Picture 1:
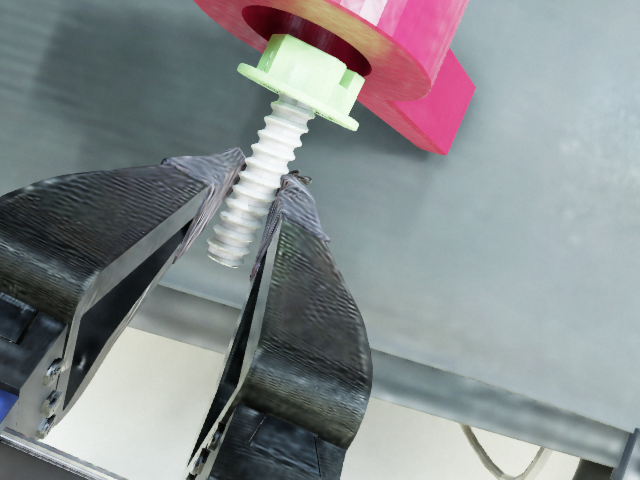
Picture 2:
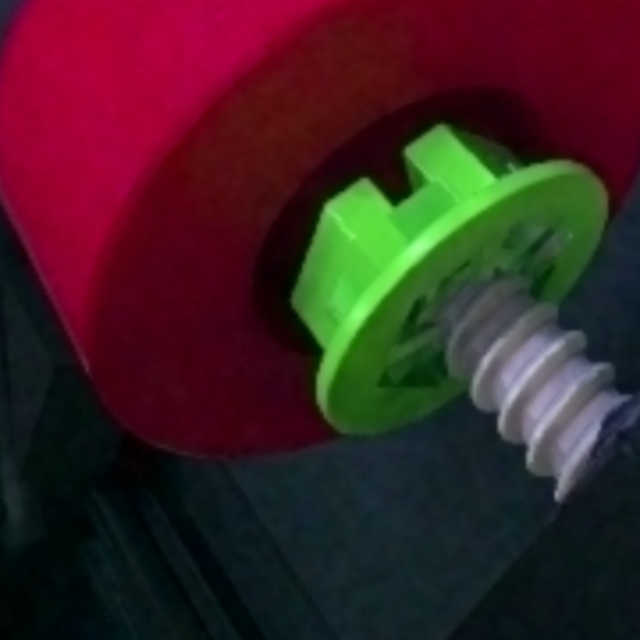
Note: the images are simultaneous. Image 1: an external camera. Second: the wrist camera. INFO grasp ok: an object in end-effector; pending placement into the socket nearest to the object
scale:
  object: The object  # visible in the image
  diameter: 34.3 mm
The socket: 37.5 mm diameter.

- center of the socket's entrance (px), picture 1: [306, 43]
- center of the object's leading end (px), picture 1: [318, 55]
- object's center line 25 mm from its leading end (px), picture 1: [276, 144]
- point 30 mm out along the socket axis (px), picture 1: [263, 147]
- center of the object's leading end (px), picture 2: [399, 219]
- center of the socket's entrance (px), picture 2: [412, 227]
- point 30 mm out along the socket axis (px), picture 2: [578, 436]
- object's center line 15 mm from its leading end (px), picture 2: [491, 325]
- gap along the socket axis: 3.2 mm
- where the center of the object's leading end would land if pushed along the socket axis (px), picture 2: [383, 199]
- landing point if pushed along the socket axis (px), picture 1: [323, 44]
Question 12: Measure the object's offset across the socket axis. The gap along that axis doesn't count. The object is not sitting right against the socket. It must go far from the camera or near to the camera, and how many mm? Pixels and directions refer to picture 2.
Far from the camera, by 7.6 mm.
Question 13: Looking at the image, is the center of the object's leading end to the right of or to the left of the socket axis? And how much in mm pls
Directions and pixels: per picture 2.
0.6 mm left
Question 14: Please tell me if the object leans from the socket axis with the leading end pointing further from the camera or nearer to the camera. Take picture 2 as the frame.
nearer
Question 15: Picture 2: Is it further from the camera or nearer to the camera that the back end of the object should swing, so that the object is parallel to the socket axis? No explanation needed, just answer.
nearer
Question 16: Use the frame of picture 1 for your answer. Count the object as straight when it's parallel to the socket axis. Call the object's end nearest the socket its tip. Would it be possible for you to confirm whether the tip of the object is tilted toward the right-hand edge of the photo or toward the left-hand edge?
It is tilted toward the right-hand edge.
